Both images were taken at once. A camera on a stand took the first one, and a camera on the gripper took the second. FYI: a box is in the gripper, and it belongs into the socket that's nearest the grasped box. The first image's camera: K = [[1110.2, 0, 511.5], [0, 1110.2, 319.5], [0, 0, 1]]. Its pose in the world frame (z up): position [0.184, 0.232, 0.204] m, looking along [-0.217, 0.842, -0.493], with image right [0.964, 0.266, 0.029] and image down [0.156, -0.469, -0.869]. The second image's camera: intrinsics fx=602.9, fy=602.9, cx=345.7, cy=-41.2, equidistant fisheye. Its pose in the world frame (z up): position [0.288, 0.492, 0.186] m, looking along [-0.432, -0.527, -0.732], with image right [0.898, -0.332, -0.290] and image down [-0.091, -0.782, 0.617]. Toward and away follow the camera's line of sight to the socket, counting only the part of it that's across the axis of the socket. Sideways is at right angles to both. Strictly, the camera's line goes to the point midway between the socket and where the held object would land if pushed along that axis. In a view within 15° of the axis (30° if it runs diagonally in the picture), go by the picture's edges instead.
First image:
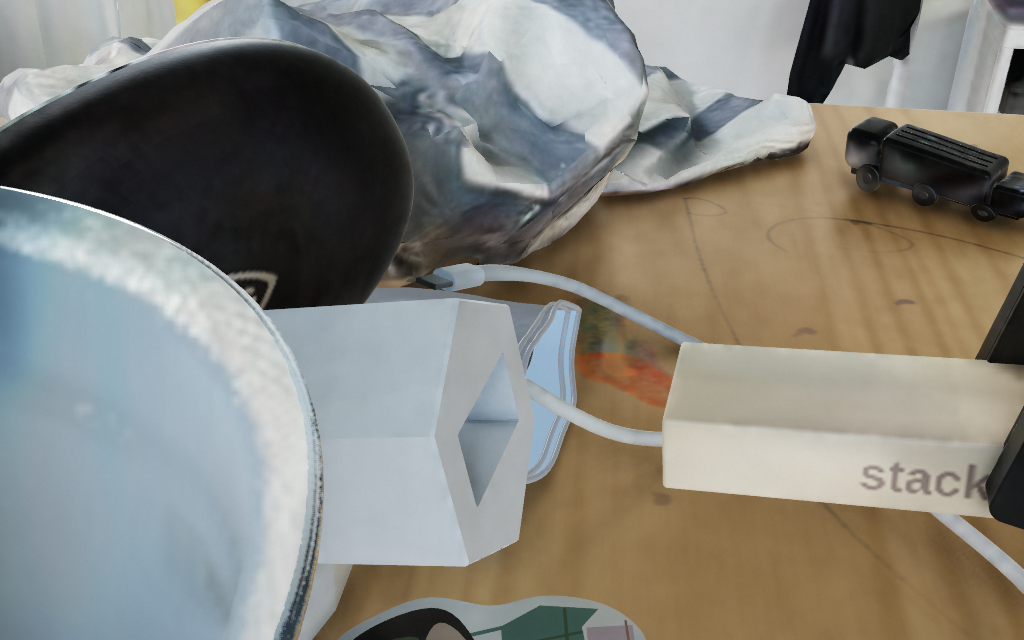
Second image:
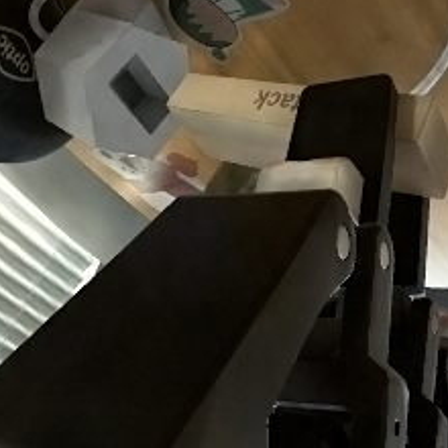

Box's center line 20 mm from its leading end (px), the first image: x=800, y=421
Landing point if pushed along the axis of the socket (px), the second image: x=138, y=93
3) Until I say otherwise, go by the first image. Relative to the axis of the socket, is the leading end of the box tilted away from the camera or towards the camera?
Towards
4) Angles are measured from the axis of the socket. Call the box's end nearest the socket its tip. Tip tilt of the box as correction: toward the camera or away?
As correction, the tip should be tilted 4.9° away from the camera.
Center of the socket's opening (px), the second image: x=143, y=95
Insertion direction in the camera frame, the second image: [-0.80, -0.06, 0.59]
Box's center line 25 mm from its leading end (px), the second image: x=263, y=127
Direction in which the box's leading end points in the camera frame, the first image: [-0.97, -0.05, 0.25]
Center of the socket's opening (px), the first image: x=490, y=426
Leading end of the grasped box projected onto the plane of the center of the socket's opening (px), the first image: x=492, y=416
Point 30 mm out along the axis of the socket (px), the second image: x=200, y=117
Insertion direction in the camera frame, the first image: [-0.94, 0.05, 0.33]
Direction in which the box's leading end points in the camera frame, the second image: [-0.86, 0.04, 0.52]
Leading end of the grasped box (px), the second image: x=197, y=115
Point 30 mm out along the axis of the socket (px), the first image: x=666, y=422
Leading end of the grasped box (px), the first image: x=672, y=411
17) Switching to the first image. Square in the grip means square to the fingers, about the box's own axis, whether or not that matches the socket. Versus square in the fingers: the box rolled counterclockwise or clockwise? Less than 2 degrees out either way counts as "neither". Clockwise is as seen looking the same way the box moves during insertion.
neither
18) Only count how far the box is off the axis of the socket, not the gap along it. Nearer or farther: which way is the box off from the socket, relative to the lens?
Farther
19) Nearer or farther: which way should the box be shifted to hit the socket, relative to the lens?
Nearer
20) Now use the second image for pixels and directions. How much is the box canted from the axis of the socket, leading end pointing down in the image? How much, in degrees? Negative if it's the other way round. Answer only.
7.2
